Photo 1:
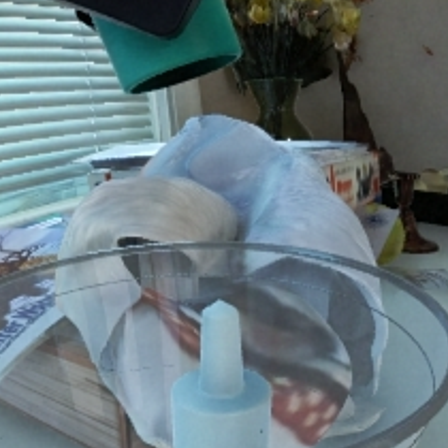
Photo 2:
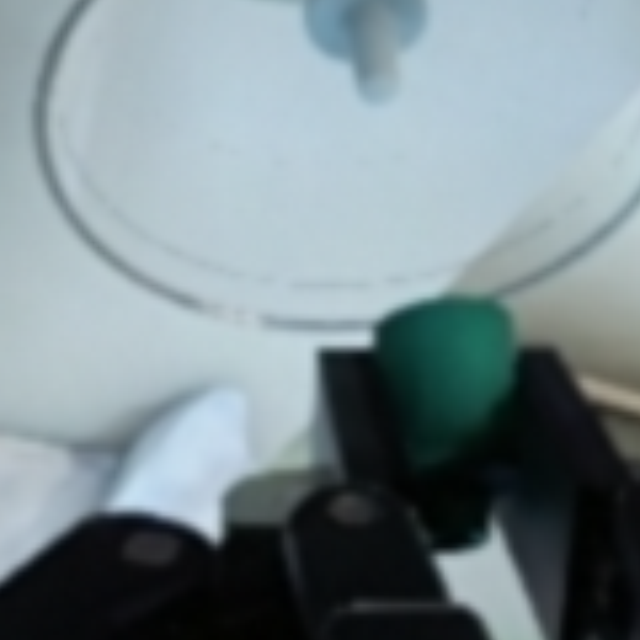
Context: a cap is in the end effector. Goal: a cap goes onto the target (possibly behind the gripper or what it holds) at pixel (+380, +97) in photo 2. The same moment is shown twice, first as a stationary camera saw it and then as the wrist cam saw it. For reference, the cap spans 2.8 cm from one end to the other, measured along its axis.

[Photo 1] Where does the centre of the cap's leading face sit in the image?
(184, 76)
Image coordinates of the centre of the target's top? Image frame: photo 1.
(219, 303)
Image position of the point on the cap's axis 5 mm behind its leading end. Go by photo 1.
(172, 45)
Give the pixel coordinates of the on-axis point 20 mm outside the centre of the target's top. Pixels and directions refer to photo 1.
(213, 179)
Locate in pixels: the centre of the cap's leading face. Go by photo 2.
(441, 322)
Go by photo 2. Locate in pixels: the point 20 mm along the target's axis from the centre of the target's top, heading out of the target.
(400, 209)
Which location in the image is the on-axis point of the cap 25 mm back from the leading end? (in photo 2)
(447, 523)
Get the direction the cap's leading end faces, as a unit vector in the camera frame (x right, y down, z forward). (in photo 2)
[0.05, -0.92, 0.39]
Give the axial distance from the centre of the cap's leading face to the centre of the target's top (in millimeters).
35.9 mm
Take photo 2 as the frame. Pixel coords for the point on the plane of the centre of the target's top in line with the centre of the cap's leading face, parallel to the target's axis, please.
(402, 110)
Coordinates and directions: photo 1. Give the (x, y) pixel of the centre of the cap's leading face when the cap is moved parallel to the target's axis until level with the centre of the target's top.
(203, 310)
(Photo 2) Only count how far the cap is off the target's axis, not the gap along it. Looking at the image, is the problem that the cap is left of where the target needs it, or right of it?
It's right of it.
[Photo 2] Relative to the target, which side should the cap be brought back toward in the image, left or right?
Left
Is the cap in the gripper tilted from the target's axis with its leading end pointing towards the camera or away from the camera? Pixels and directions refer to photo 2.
towards
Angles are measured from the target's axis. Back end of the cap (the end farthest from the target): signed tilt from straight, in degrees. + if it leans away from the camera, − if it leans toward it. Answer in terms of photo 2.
11.8°
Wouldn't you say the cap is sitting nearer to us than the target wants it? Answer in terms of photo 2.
No
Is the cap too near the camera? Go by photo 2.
No
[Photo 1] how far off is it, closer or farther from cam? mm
closer, 3.1 mm
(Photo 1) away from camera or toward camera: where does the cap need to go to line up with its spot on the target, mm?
away from camera, 3.1 mm
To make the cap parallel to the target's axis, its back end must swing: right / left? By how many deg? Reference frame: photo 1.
right, 12.7 deg
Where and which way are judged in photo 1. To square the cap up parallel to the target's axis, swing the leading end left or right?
left
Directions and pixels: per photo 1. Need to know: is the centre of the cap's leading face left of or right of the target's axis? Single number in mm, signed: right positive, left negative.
-2.7
